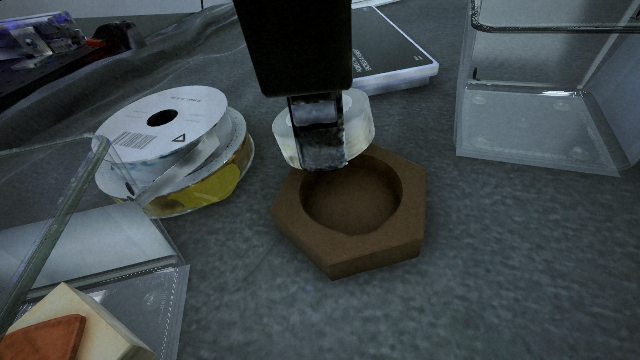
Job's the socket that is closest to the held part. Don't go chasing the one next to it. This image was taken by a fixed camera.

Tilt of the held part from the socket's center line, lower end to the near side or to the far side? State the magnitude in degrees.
8.6° to the near side
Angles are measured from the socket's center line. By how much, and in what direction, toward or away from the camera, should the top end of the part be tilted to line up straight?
8.6° toward the camera
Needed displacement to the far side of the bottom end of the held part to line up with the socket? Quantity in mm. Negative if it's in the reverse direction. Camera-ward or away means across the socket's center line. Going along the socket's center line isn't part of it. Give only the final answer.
-27.7
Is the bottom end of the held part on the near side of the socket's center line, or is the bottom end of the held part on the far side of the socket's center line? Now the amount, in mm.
27.7 mm to the far side
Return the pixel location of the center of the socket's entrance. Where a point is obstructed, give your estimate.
[349, 189]
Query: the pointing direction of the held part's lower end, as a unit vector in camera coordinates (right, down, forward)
[0.29, 0.76, 0.58]
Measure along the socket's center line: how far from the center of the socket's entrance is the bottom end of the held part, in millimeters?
10.5 mm
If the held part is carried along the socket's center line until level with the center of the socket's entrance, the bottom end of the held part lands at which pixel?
[330, 155]
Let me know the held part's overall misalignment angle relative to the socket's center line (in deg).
13.3
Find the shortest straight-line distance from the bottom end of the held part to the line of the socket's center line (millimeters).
29.2
